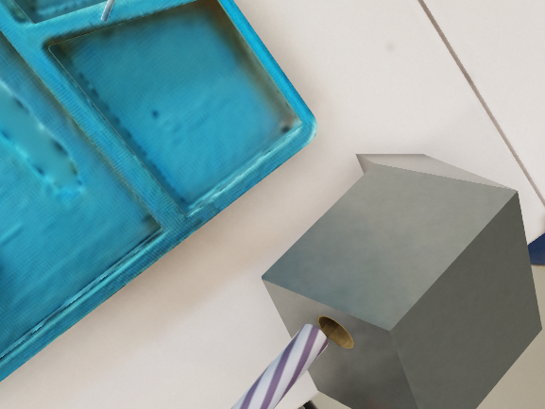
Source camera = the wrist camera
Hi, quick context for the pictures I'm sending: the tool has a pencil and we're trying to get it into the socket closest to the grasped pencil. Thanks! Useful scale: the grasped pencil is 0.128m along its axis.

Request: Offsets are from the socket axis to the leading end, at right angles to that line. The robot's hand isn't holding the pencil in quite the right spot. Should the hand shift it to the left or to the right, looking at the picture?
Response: It should shift it to the right.

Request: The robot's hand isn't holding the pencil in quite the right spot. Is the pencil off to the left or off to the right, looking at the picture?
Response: It's off to the left.

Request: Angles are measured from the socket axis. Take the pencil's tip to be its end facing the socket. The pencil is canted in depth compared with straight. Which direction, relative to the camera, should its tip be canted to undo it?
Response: Toward the camera

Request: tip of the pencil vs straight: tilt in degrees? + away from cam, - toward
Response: +3°

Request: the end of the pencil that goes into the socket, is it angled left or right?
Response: left

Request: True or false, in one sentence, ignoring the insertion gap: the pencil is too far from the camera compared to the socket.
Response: True, it is too far from the camera.

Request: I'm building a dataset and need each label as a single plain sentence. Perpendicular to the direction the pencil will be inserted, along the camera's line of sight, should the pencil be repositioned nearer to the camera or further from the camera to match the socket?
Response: It should be repositioned nearer to the camera.
